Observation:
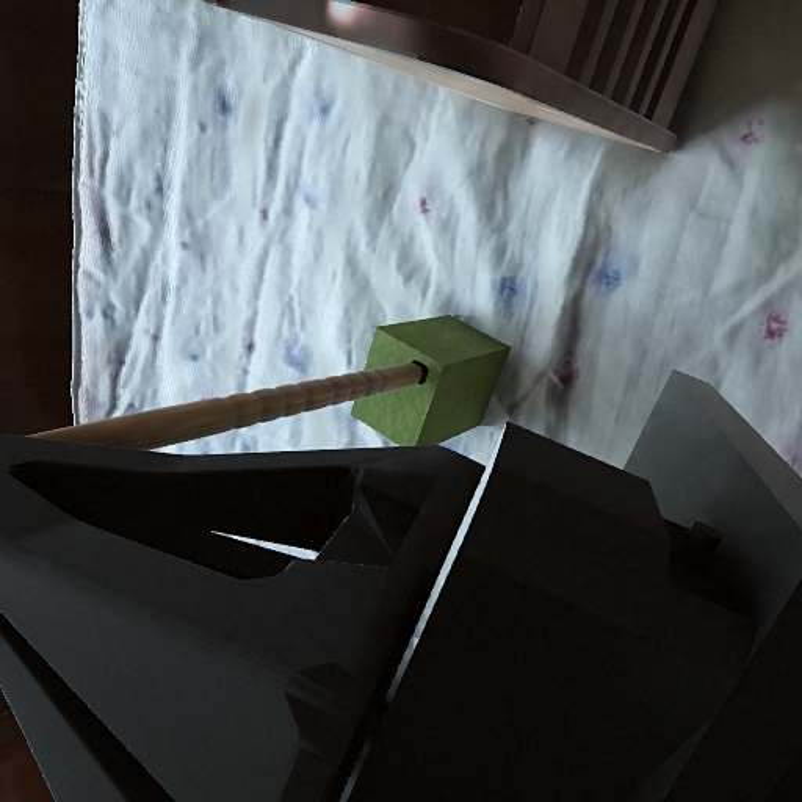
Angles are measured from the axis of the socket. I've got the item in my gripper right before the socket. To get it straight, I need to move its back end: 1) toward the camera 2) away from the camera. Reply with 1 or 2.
2
